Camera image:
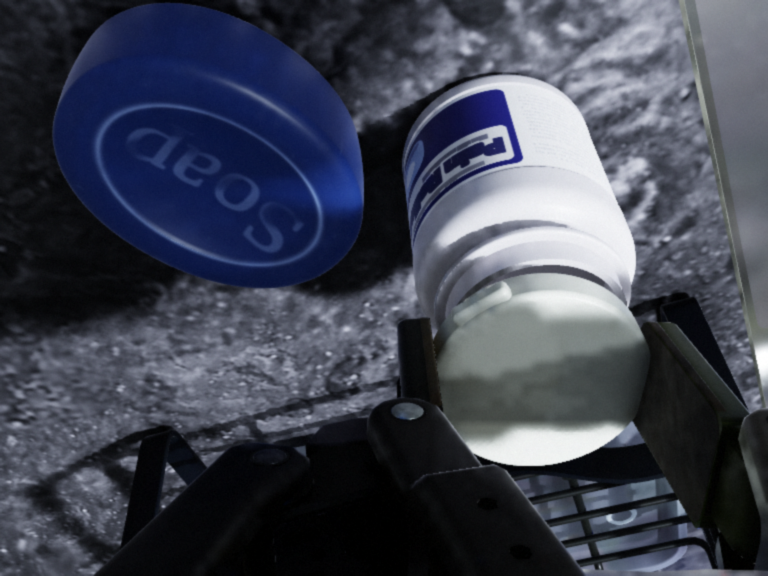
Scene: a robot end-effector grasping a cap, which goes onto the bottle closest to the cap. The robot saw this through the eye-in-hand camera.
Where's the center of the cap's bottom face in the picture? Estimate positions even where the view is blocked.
[534, 363]
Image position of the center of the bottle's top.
[537, 327]
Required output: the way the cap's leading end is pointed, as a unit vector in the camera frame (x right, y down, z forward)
[-0.01, -0.54, 0.84]
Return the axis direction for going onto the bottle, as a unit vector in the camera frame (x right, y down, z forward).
[-0.05, -0.68, 0.73]
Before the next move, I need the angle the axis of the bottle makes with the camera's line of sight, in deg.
47
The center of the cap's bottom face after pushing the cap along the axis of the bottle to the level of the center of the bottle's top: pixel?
[528, 337]
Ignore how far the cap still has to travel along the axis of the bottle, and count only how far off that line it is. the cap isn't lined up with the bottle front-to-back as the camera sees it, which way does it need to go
forward, toward the camera
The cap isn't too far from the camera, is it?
Yes, it is.
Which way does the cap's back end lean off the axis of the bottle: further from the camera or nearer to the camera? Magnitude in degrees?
10 degrees nearer
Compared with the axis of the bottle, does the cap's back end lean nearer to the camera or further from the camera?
nearer
